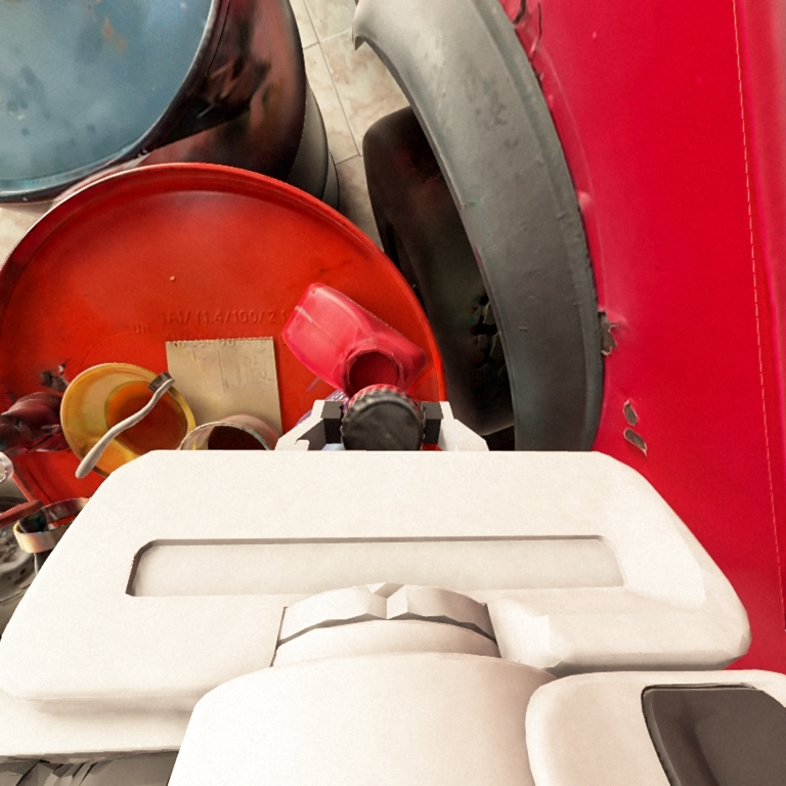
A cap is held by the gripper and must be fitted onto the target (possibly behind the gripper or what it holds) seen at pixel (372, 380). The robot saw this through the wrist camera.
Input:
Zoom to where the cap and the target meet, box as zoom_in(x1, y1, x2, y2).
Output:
zoom_in(300, 330, 520, 550)
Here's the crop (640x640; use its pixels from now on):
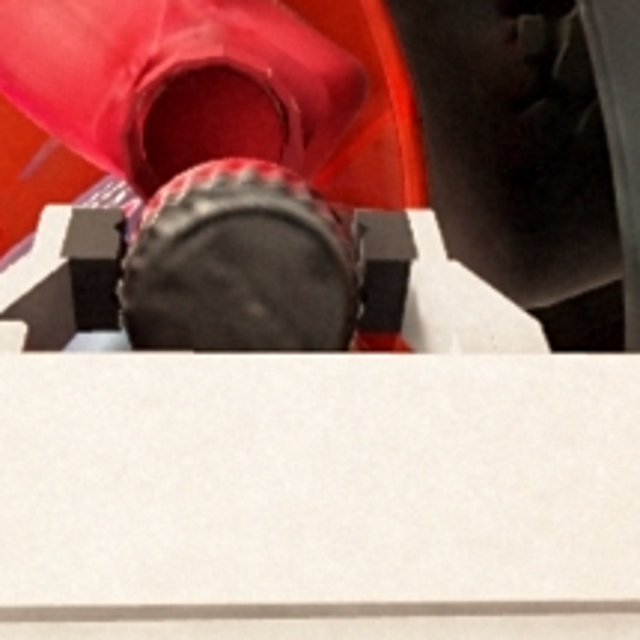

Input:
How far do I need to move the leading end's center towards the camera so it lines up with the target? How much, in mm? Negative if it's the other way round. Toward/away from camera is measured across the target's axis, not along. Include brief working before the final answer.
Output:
Leading end at (239, 271), target at (212, 148)
Gap along the axis ≈ 15.2 mm
Pushed straight on, it lands at (238, 246)
Its miss has a component of 98.7 px away from the camera
Scale that way ≈ 4.58 px/mm
Offset = 98.7 / 4.58 = 21.6 mm
=> 21.6

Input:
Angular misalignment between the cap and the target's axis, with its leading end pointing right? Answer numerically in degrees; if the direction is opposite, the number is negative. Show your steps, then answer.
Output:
Leading end at (239, 271)
20 mm back along its center line: (240, 295)
If it were straight, that would be at (241, 310)
The difference has a component of 0.8 px left
At about 5.68 px/mm, that's 0.8 / 5.68 = 0.1 mm
Its back end leans asin(0.1 / 20) = 0° that way
=> 0

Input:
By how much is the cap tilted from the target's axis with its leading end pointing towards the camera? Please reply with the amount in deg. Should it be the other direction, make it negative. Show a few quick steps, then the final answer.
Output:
If it were straight, the cap would be seen about 20° from end-on
It's seen about 12° from end-on
Its back end leans 20 - 12 = 8° towards the camera, so its leading end points away from the camera
=> -8

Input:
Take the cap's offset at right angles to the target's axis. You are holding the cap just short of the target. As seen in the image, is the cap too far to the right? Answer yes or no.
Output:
Yes

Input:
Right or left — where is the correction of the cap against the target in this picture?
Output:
Left
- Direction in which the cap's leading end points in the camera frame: [-0.04, -0.12, 0.99]
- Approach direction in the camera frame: [-0.05, -0.25, 0.97]
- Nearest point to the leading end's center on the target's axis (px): (211, 165)
